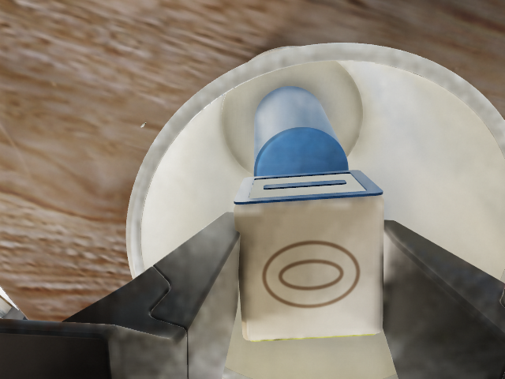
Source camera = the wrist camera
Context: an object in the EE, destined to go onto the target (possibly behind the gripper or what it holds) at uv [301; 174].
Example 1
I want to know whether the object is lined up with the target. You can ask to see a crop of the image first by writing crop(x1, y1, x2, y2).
crop(140, 30, 440, 330)
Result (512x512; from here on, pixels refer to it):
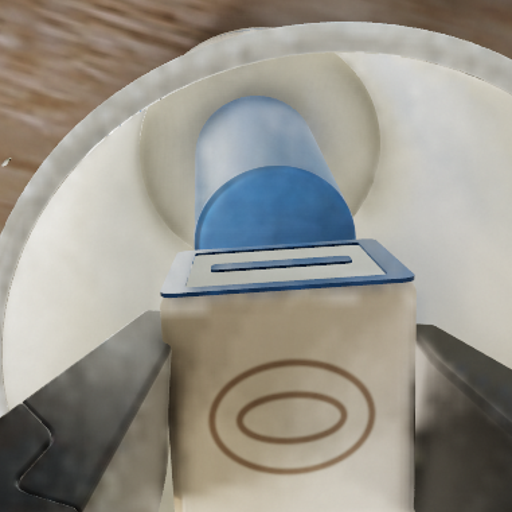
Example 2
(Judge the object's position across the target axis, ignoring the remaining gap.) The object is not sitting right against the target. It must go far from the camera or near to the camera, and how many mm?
Near to the camera, by 3.9 mm.
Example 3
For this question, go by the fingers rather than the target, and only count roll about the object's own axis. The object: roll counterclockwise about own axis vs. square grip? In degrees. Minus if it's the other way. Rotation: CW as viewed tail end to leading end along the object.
+6.2
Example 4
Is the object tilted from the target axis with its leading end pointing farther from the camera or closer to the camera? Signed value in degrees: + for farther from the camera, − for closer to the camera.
+9.6
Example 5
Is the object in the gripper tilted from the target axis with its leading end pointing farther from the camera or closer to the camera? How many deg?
9.6° farther
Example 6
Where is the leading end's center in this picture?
(278, 342)
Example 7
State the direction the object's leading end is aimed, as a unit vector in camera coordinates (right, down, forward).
[0.02, -0.24, 0.97]
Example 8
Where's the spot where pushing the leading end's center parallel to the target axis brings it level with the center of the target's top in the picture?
(264, 269)
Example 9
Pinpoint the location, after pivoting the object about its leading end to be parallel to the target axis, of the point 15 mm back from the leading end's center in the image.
(288, 396)
